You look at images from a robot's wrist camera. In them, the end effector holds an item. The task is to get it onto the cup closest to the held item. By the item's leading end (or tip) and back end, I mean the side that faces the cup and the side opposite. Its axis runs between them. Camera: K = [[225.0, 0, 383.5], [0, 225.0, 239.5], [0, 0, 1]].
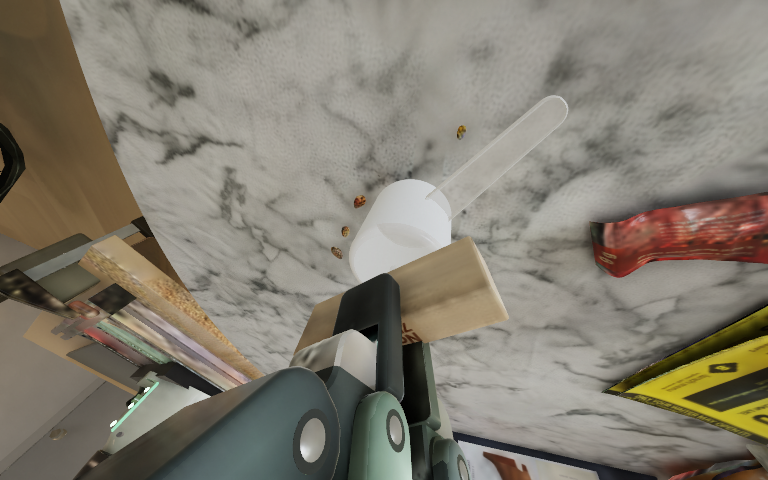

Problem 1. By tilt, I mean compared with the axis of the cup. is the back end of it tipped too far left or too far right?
right
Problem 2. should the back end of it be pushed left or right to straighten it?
left
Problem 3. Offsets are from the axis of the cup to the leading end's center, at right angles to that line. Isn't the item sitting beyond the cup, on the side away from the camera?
Yes
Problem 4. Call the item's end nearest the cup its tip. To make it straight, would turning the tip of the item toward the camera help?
Yes
